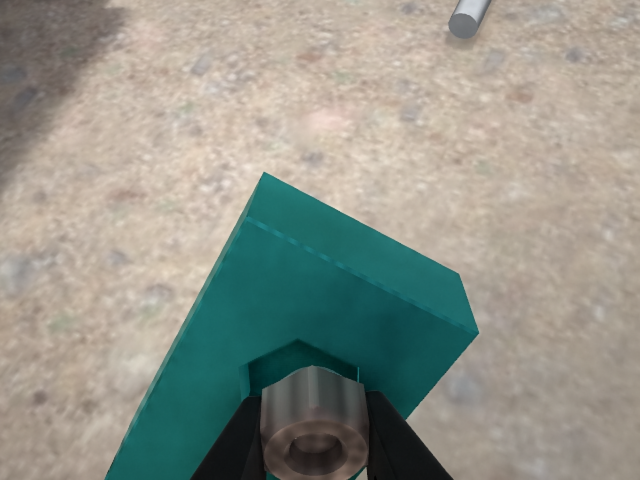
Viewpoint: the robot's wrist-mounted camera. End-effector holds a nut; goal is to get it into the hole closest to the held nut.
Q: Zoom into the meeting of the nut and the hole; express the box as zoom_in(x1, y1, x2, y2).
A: zoom_in(180, 240, 420, 480)
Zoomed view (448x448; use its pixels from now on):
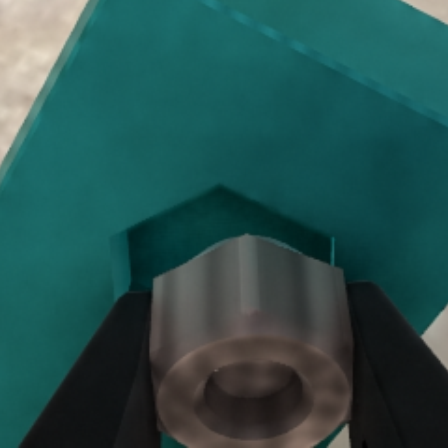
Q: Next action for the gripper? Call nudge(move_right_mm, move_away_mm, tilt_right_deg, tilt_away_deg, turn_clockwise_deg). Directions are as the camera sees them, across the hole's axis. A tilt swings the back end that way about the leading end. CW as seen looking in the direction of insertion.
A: nudge(-2.7, 2.3, -6, -4, 0)
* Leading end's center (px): [248, 280]
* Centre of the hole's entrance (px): [222, 288]
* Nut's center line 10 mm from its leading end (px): [251, 354]
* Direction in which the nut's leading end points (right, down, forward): [-0.04, -0.52, 0.86]
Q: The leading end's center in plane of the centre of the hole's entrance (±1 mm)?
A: Yes
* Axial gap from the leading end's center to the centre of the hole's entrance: 1 mm
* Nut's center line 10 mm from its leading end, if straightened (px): [242, 349]
